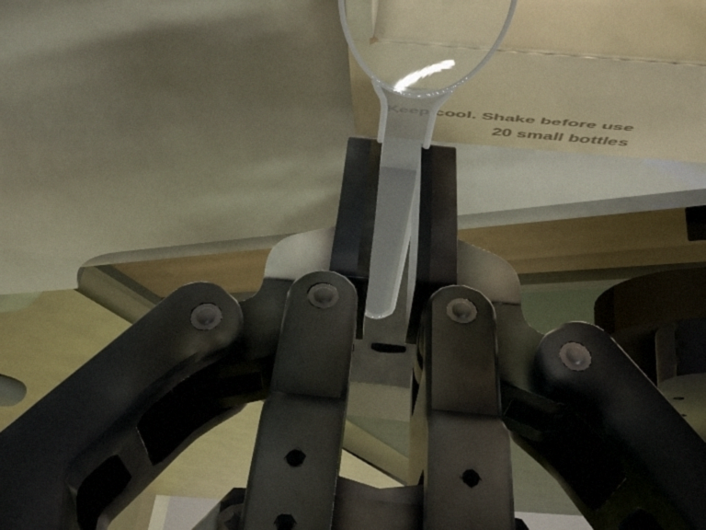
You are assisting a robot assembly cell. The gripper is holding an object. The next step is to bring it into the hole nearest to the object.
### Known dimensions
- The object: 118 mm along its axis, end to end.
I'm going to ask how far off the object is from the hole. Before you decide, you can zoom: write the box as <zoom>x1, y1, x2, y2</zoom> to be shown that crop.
<zoom>270, 220, 460, 410</zoom>
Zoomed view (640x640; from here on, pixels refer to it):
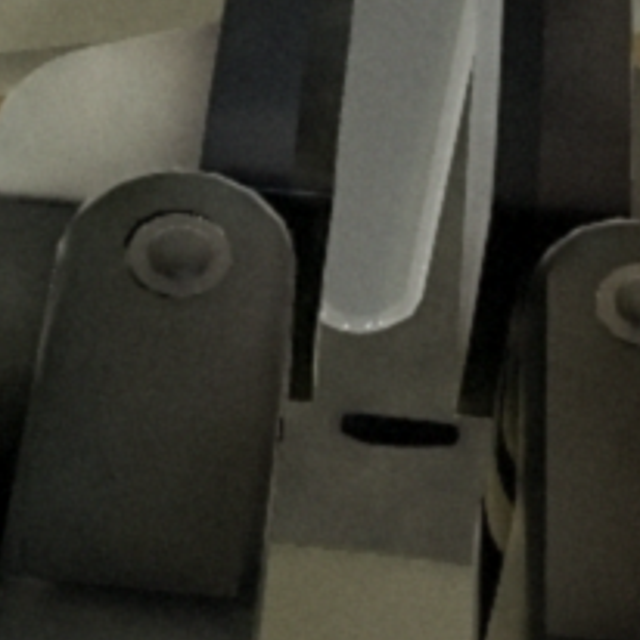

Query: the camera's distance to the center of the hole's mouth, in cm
23.3 cm

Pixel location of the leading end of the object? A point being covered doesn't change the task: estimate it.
(352, 324)

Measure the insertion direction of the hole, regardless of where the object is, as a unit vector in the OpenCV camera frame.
[-0.04, 0.43, 0.90]

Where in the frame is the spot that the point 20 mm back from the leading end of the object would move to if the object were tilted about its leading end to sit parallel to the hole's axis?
(368, 228)

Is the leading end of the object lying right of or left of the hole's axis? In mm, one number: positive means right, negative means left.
-6

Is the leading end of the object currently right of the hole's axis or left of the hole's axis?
Left

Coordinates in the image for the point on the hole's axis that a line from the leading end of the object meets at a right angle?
(428, 309)

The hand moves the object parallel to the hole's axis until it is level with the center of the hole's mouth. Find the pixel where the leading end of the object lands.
(331, 445)

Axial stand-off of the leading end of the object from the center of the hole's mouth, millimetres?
32 mm

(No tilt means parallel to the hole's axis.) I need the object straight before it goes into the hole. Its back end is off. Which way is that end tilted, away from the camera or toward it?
Away from the camera.

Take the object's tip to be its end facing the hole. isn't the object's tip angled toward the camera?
yes

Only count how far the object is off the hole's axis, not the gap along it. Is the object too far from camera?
No

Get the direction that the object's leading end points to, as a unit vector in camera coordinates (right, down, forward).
[-0.07, 0.59, 0.80]

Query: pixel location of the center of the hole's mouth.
(398, 432)
